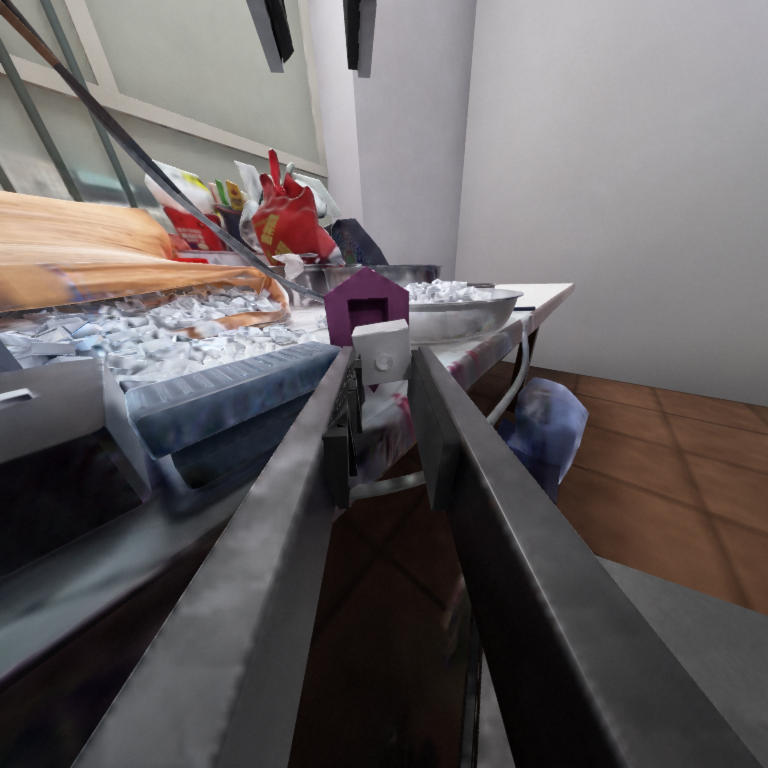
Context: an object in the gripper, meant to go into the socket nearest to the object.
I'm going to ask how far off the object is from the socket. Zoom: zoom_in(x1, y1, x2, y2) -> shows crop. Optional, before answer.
zoom_in(310, 270, 440, 400)
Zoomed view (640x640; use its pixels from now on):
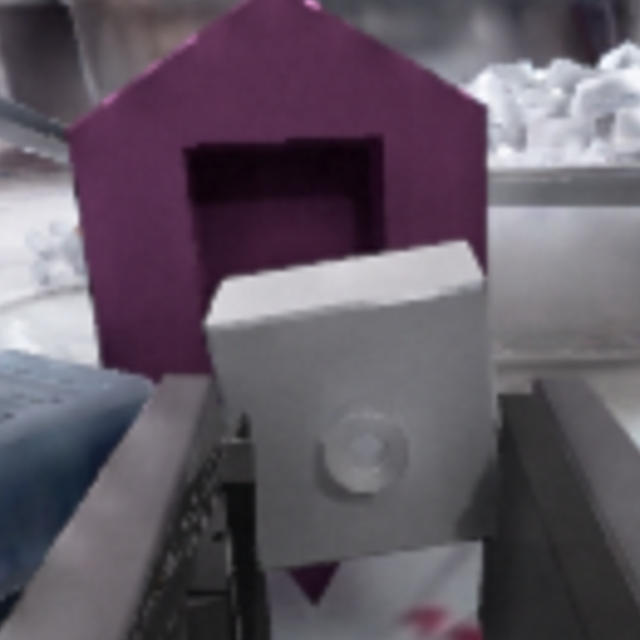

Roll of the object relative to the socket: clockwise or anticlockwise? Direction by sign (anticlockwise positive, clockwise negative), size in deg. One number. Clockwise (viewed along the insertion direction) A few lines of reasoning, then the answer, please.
Across its leading end, its midline runs from (248, 394) to (478, 358)
Matched to the socket, that would run from (246, 381) to (479, 371)
So it's rolled about 7° anticlockwise
Answer: 7

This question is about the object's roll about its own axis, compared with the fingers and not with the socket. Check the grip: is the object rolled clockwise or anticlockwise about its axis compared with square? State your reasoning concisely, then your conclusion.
Across its leading end, its midline runs from (248, 394) to (478, 358)
Square in the fingers, that would run from (245, 375) to (478, 377)
So it's rolled about 10° anticlockwise
Answer: anticlockwise

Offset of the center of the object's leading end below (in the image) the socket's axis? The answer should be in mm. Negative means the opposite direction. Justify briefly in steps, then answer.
Leading end at (362, 376), socket at (290, 243)
Gap along the axis ≈ 36.0 mm
Pushed straight in, it lands at (314, 283)
Its miss has a component of 40.8 px toward the bottom of the picture
Scale that way ≈ 9.76 px/mm
Offset = 40.8 / 9.76 = 4.2 mm
Answer: 4.2

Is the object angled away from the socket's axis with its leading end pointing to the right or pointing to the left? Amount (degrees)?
7 degrees right

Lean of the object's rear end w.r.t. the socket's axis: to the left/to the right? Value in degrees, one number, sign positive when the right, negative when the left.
-7

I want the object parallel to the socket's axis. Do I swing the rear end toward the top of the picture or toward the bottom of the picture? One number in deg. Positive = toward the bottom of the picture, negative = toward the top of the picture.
-2
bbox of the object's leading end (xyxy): [223, 239, 490, 498]
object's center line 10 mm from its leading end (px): (364, 421)
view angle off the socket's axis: 10 degrees
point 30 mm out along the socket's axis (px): (322, 305)
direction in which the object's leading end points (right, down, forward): [-0.02, -0.46, 0.89]
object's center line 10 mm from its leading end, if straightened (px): (383, 416)
